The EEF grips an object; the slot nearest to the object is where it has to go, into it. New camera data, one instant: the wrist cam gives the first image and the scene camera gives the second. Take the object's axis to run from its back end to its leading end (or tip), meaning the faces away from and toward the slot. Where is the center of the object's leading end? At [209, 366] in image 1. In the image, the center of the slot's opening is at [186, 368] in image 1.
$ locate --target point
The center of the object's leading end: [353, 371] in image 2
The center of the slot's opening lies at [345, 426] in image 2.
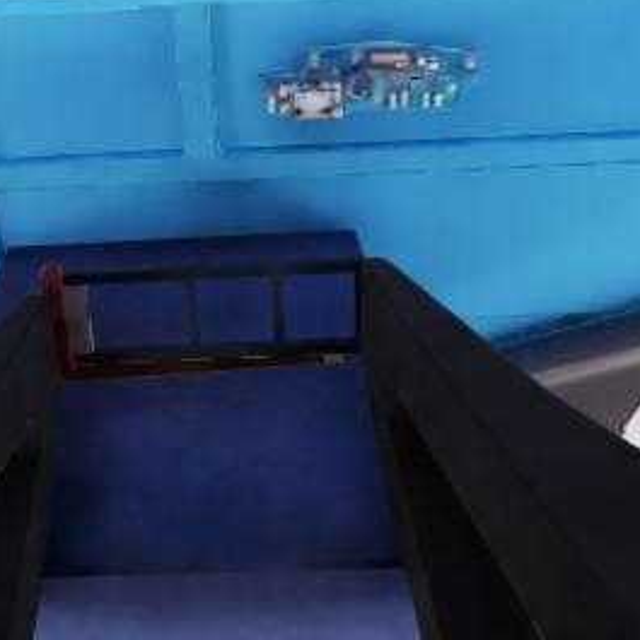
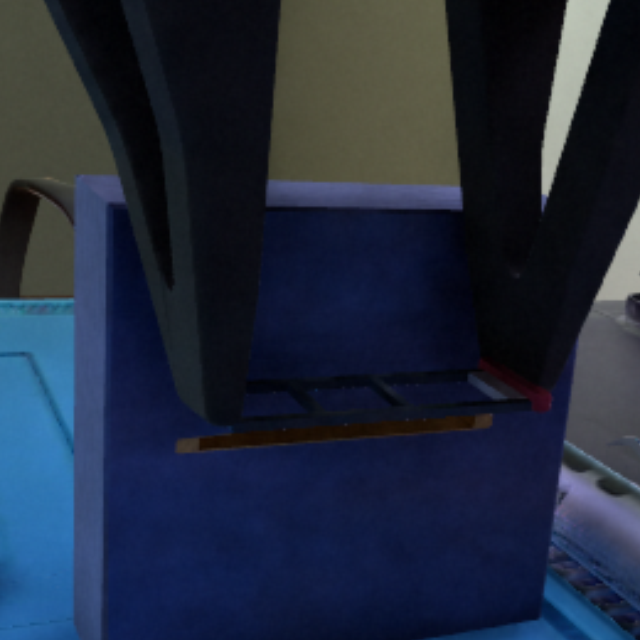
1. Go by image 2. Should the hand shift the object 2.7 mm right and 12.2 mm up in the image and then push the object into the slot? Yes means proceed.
No. That move goes the wrong way. Shift the object 2.7 mm right and 12.2 mm down in the image. Then slide it straight in.
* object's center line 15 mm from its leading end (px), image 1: [202, 269]
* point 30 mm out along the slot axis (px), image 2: [439, 512]
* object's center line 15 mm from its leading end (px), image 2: [401, 410]
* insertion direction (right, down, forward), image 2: [-0.46, -0.30, 0.83]
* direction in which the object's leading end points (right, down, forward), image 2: [-0.46, -0.31, 0.83]
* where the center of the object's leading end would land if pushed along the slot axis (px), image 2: [323, 347]
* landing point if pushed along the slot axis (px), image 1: [215, 429]
